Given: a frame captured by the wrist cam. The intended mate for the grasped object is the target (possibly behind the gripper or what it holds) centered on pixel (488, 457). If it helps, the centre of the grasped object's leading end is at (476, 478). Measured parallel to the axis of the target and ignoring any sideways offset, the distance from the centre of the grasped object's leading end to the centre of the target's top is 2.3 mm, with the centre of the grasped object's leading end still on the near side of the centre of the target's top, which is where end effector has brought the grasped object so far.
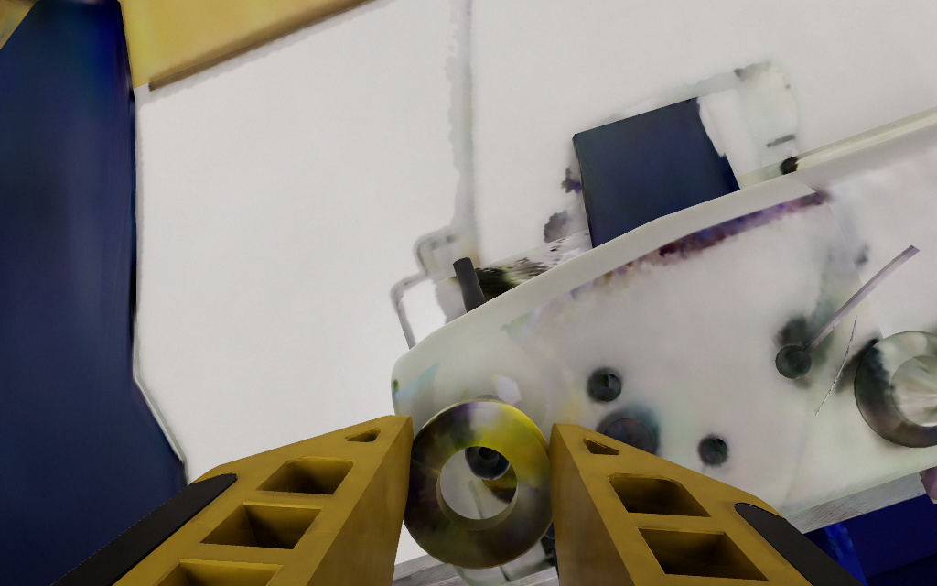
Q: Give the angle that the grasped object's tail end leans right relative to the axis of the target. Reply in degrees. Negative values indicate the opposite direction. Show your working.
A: Leading end at (476, 478)
10 mm back along its center line: (475, 497)
If it were straight, that would be at (475, 497)
The difference has a component of 0.2 px left
At about 4.83 px/mm, that's 0.2 / 4.83 = 0.0 mm
Its tail end leans asin(0.0 / 10) = 0° that way
Final answer: 0
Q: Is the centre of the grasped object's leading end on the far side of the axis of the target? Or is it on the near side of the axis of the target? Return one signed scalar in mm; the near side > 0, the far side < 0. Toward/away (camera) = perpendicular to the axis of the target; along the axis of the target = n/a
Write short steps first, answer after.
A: Leading end at (476, 478), target at (488, 457)
Gap along the axis ≈ 2.3 mm
Pushed straight on, it lands at (476, 474)
Its miss has a component of 17.7 px to the far side
Scale that way ≈ 4.29 px/mm
Offset = 17.7 / 4.29 = 4.1 mm
Final answer: -4.1
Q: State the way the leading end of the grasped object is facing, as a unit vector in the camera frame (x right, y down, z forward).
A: [0.05, 0.05, 1.00]
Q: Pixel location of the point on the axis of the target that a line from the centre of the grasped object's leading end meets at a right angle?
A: (488, 460)
